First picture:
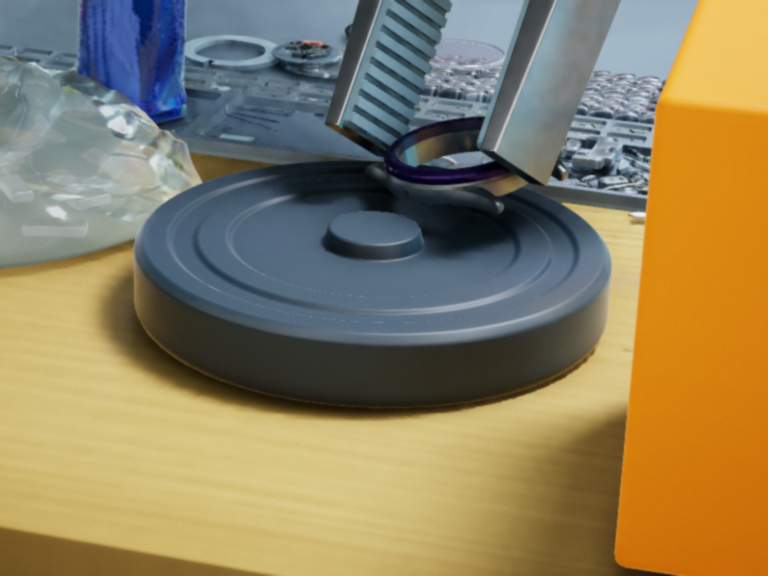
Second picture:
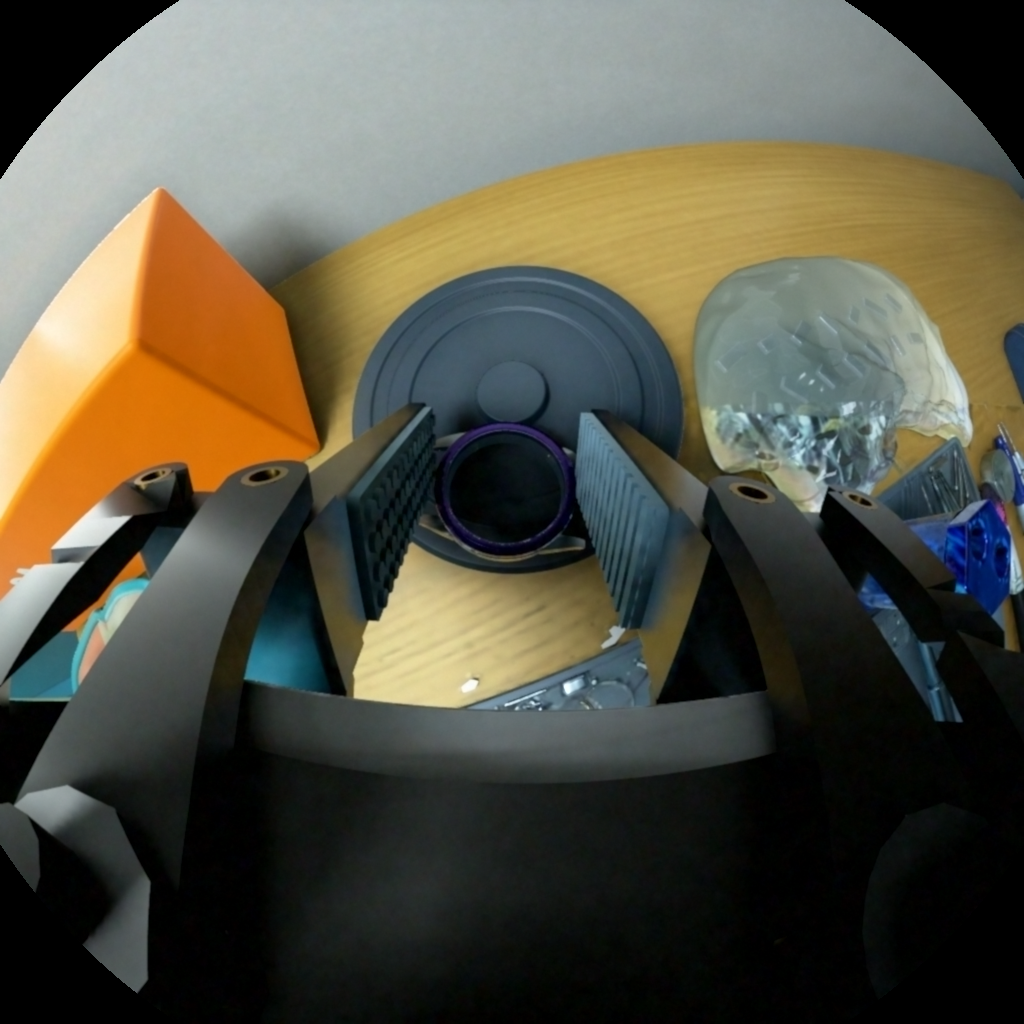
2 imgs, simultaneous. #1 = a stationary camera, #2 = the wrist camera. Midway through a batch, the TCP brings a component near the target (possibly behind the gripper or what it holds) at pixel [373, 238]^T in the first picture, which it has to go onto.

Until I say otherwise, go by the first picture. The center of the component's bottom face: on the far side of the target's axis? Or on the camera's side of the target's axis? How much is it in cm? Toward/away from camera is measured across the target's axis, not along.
far side, 2.67 cm
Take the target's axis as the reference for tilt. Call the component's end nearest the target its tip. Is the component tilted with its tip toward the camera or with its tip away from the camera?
It's tilted 1.9° with its tip away from the camera.
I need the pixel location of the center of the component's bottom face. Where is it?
(465, 179)
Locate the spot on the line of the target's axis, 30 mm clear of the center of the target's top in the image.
(378, 119)
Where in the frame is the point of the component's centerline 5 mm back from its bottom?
(462, 161)
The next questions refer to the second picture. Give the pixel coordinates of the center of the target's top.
(511, 394)
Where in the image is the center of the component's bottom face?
(505, 495)
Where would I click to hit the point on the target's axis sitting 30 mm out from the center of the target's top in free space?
(500, 347)
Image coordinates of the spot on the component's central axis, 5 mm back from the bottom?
(505, 489)
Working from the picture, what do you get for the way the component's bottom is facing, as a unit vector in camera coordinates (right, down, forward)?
[-0.03, 0.27, 0.96]
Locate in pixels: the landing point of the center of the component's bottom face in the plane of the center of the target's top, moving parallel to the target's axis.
(507, 498)
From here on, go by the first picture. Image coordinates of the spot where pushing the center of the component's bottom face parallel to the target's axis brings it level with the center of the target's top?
(463, 203)
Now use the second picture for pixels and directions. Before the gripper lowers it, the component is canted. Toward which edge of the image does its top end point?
Right
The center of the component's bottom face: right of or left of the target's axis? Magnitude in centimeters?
left, 1.17 cm
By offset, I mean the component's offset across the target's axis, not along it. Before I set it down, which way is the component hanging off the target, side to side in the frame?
Left
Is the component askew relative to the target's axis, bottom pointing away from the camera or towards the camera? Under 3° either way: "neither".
towards
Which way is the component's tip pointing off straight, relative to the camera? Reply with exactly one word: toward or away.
toward
